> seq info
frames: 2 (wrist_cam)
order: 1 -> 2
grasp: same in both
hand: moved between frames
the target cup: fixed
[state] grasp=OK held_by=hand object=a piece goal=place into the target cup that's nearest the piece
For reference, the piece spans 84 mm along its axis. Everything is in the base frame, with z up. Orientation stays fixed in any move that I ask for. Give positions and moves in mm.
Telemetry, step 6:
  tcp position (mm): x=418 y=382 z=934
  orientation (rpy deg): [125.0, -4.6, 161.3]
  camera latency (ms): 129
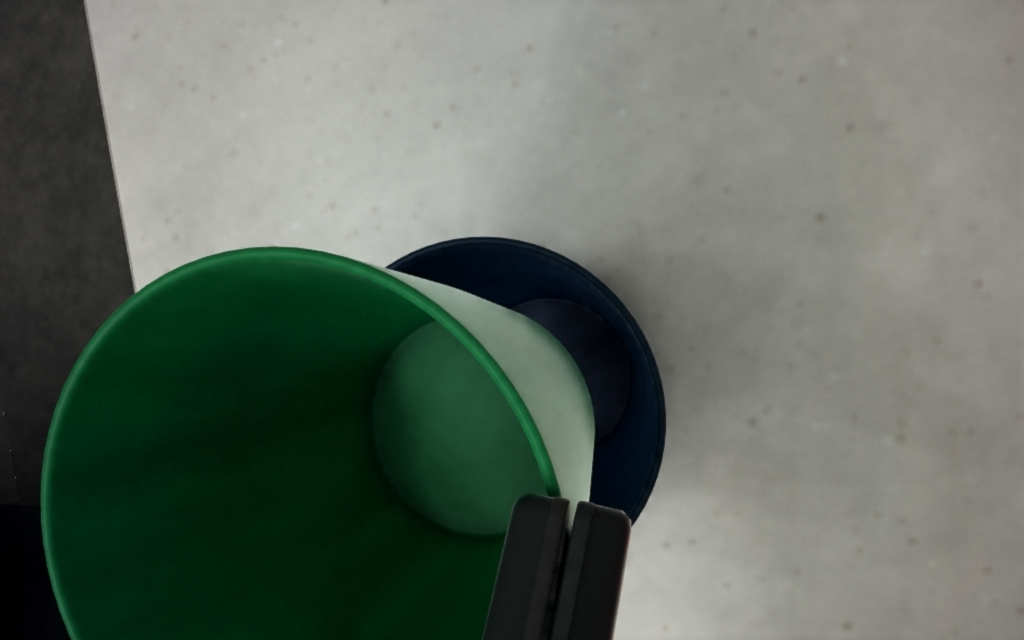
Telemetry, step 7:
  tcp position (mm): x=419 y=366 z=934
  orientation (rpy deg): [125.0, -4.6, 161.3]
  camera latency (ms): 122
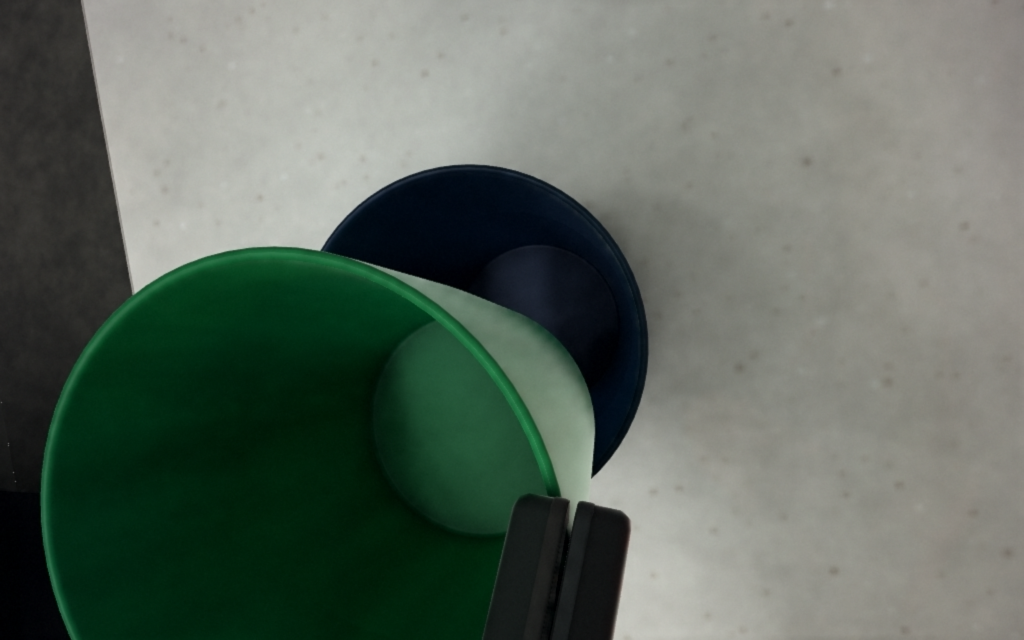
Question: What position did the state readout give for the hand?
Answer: x=419 y=366 z=934

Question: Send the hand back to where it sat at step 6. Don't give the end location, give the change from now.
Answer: x=-1 y=16 z=0
